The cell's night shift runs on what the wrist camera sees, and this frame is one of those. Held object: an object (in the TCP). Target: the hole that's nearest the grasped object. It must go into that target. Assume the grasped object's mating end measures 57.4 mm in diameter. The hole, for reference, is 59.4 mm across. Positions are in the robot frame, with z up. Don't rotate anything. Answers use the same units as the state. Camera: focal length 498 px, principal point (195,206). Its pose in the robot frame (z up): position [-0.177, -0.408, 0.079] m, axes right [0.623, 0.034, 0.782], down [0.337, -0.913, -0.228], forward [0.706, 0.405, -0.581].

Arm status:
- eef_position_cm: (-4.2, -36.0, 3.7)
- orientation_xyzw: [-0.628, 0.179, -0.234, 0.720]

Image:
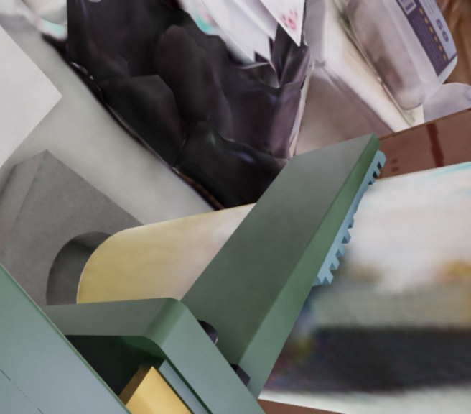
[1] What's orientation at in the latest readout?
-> [-0.628, 0.179, -0.234, 0.720]
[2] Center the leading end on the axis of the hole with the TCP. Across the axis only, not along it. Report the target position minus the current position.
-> (0.4, 0.5, 0.0)
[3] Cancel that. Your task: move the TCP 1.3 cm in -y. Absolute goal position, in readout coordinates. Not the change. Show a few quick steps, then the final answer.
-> Now at (-4.2, -36.0, 3.7)
Move by (0.0, -1.3, 0.0)
x: -4.2 + 0.0 = -4.2
y: -36.0 - 1.3 = -37.3
z: 3.7 + 0.0 = 3.7
Answer: (-4.2, -37.3, 3.7)
